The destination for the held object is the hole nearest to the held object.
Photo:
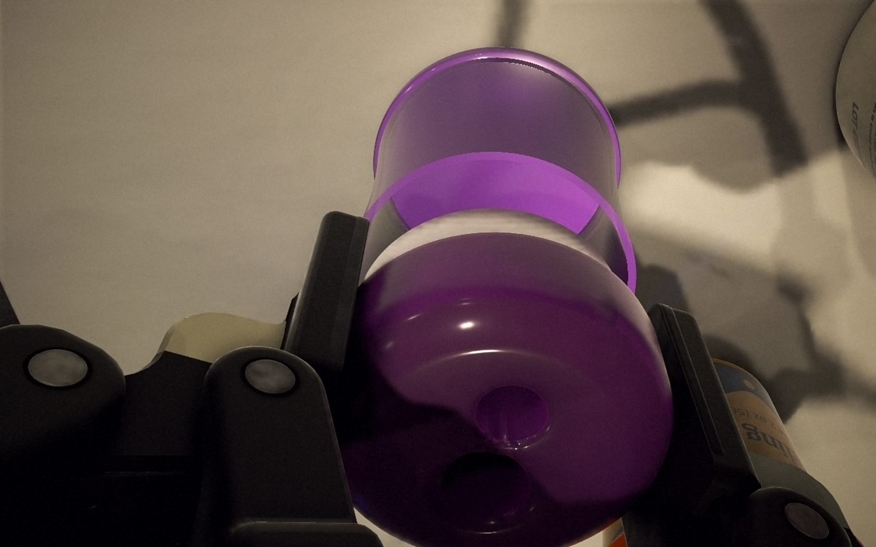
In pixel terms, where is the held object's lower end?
[488, 327]

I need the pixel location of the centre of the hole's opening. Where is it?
[490, 283]

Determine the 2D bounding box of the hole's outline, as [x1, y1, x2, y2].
[356, 159, 627, 389]

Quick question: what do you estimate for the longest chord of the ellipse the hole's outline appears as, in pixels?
271 px

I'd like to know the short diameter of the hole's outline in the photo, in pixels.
228 px

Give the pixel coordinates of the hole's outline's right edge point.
[627, 289]

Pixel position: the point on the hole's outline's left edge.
[355, 277]

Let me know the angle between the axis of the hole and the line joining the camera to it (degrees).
32°

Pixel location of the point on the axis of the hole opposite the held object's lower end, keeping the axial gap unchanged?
[489, 306]

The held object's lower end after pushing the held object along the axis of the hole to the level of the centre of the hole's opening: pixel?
[489, 303]

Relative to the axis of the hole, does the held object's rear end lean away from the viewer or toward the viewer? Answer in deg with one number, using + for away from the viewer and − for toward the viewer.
0

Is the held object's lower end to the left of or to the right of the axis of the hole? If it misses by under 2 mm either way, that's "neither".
neither

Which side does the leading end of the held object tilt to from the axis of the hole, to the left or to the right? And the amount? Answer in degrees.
Left, 3°

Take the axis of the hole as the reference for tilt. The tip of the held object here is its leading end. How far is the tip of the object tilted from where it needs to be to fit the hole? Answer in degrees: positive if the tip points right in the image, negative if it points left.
-3°

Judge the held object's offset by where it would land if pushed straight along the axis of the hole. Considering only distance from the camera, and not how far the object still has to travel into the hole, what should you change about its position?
Move it closer to the camera

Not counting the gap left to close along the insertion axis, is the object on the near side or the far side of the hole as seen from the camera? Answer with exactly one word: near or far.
far
